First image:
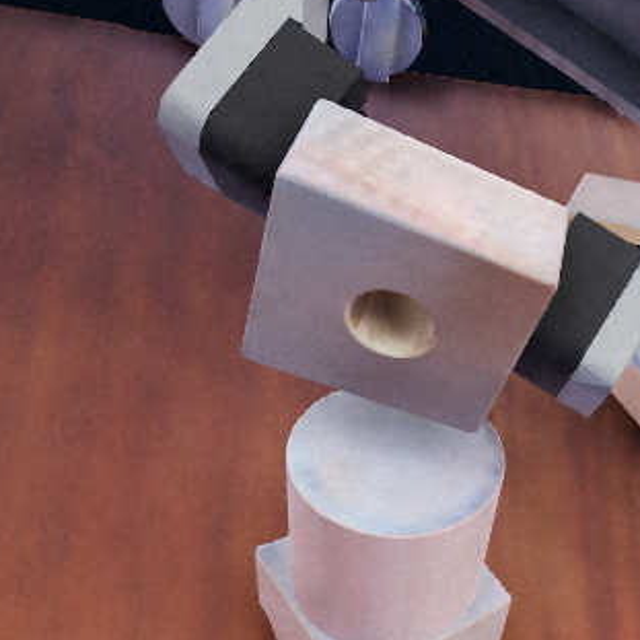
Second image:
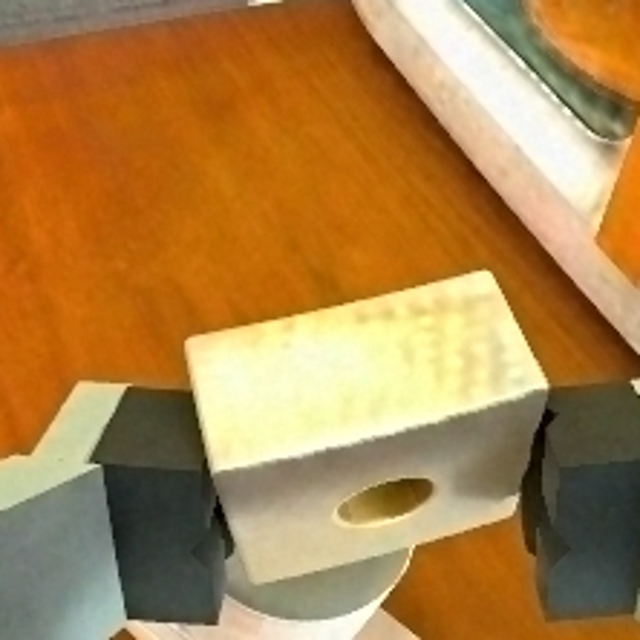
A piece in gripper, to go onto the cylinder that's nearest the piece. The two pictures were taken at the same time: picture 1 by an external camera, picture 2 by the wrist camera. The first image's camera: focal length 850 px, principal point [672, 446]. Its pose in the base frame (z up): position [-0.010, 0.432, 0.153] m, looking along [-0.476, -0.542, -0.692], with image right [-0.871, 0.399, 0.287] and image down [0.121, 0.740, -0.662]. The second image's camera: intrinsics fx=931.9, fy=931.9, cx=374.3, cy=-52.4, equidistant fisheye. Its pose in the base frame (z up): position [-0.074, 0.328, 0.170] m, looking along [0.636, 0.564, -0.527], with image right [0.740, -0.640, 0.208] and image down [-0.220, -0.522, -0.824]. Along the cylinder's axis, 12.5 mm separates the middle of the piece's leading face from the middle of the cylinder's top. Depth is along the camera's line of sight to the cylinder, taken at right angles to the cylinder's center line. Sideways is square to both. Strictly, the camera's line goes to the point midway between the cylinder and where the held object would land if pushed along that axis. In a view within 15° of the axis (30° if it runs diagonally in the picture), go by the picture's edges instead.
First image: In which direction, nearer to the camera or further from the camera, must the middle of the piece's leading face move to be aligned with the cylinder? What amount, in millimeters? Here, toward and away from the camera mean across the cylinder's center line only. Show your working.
The first image: lower end at [376, 359], cylinder at [400, 451]
The second image: lower end at [366, 499], cylinder at [300, 514]
Let g be the gap along the axis, d the offset away from the first image's camera, and s the offset to the right in the first image
s ≈ -3.9 mm
In the first image it looks 11.8 mm out along the axis: 0.66 g + 0.75 d + 0.02 s = 11.8
In the second image it looks 4.3 mm out along the axis: 0.4 g - 0.67 d - 0.62 s = 4.3
Solving: g = 12.6 mm, d = 4.7 mm
So: nearer, 4.7 mm
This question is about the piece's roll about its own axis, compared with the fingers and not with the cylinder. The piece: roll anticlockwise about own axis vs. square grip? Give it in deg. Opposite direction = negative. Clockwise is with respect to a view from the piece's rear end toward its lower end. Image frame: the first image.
+16
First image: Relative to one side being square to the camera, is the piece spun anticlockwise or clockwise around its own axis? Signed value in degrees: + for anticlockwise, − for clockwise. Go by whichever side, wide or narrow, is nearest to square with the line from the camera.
+1
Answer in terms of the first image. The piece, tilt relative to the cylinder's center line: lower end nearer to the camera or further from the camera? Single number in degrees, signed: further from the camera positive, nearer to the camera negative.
+6
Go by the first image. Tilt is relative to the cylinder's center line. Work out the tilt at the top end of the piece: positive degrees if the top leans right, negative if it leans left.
+11°
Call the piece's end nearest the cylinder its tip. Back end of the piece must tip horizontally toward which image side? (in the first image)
Left
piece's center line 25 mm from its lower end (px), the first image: [430, 217]
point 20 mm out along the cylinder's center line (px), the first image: [411, 344]
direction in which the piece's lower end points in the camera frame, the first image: [-0.47, 0.56, 0.68]
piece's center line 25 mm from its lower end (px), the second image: [363, 388]
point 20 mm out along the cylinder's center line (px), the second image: [328, 445]
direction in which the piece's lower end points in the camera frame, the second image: [0.00, 0.85, 0.53]
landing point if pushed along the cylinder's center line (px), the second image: [345, 537]
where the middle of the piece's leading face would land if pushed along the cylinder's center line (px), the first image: [372, 424]
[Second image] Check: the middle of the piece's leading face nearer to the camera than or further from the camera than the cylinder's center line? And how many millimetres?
nearer, 0.4 mm
